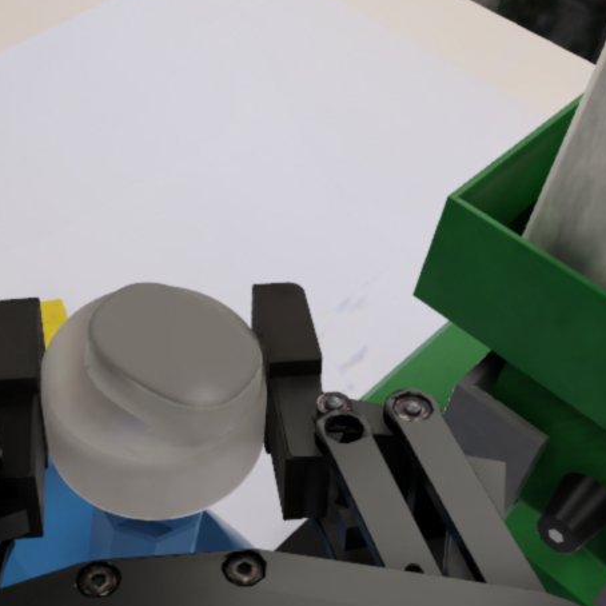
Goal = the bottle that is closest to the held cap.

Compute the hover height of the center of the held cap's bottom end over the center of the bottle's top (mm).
16.1
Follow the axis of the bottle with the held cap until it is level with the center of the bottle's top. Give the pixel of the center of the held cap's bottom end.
(146, 483)
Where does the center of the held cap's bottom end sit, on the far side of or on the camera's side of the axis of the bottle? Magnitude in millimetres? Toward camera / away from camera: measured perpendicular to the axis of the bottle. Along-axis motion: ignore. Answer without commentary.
1.5 mm to the far side
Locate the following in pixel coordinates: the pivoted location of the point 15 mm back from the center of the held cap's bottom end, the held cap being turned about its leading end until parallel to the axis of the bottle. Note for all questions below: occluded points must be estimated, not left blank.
(165, 361)
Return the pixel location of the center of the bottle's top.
(151, 492)
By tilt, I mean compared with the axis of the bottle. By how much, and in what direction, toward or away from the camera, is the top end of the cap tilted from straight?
2° toward the camera
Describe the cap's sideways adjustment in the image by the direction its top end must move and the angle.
Right, 6°
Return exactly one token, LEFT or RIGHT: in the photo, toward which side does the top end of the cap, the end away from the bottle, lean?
LEFT
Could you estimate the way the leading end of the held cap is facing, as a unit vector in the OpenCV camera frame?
[0.02, 0.72, 0.69]
